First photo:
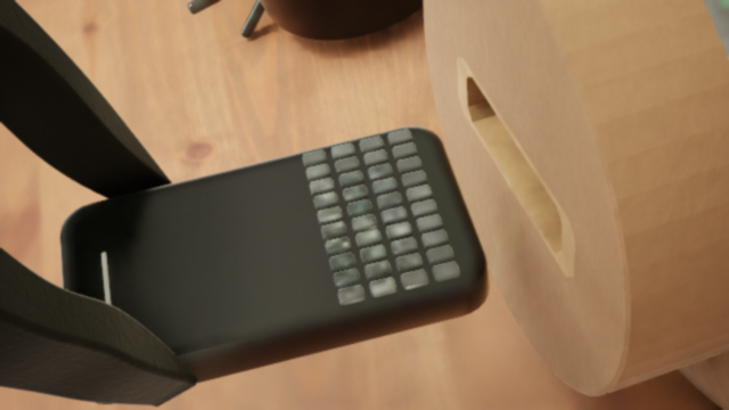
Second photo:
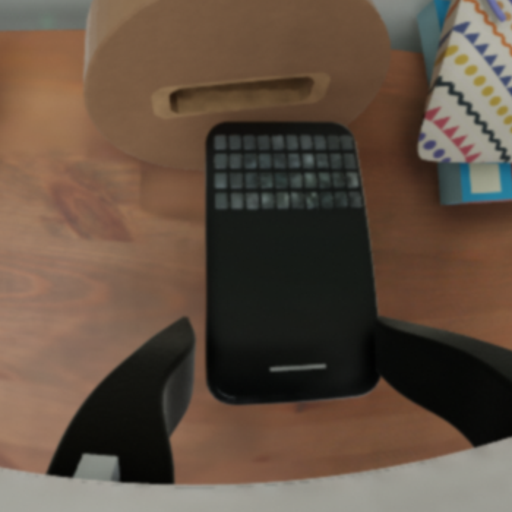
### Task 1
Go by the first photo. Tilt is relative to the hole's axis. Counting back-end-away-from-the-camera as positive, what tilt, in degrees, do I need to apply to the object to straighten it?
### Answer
-7 degrees
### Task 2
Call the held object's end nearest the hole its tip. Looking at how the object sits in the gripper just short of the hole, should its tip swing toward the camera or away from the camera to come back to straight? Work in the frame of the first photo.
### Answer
Its tip should swing 7° away from the camera.
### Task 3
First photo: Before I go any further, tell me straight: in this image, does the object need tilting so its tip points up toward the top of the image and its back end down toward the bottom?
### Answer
Yes
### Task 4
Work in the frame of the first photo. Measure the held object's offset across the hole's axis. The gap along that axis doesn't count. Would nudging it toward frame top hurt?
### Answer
No
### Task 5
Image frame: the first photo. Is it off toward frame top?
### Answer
No
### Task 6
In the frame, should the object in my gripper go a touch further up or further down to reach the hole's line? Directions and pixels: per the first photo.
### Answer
up
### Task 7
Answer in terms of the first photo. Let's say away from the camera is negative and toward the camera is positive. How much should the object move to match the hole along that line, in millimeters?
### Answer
-8.0 mm
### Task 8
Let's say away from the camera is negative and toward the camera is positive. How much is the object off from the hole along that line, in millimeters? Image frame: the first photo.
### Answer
+8.0 mm
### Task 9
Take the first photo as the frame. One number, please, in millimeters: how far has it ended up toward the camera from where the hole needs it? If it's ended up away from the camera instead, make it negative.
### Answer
+8.0 mm
